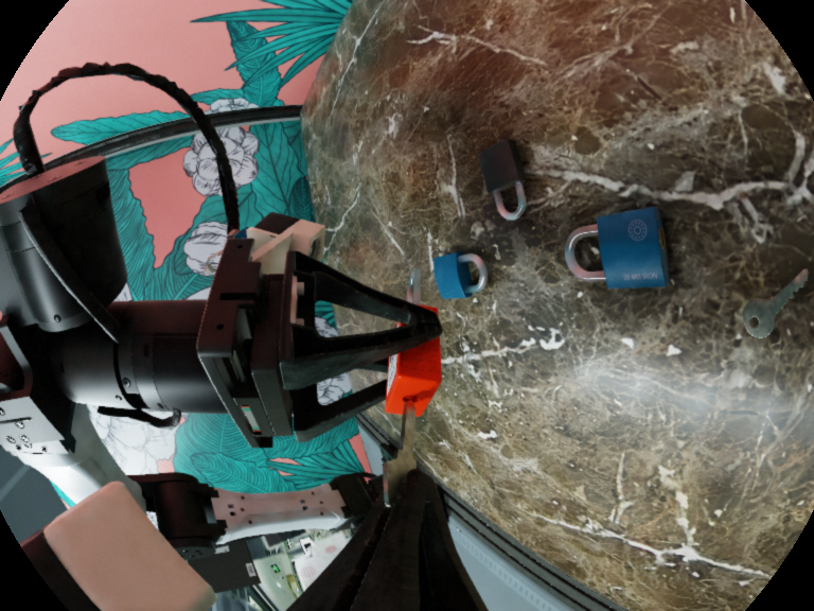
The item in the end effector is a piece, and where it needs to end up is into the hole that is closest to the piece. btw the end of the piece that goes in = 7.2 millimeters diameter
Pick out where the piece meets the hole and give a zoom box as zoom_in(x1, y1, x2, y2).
zoom_in(350, 380, 460, 490)
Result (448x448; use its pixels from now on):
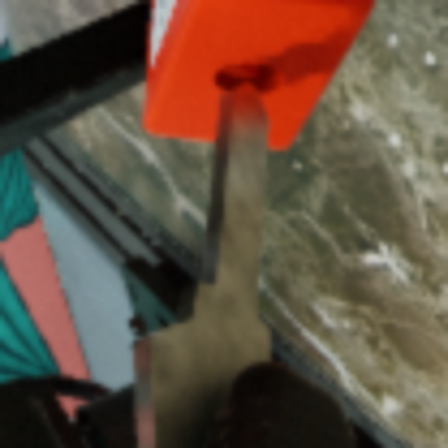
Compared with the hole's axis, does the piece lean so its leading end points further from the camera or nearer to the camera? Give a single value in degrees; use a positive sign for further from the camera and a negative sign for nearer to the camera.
10
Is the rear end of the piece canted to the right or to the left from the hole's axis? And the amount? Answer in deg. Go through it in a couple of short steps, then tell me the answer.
Leading end at [246, 89]
30 mm back along its center line: [227, 312]
If it were straight, that would be at [241, 331]
The difference has a component of 14.4 px to the left
At about 9.61 px/mm, that's 14.4 / 9.61 = 1.5 mm
Its rear end leans asin(1.5 / 30) = 3° that way, so its leading end points to the right
Answer: 3° left
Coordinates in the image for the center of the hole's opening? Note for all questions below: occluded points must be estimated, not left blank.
[248, 79]
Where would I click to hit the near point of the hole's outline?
[249, 62]
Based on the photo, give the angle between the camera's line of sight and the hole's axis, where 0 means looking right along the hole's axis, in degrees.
62
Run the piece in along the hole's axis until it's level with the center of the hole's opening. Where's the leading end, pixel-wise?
[247, 77]
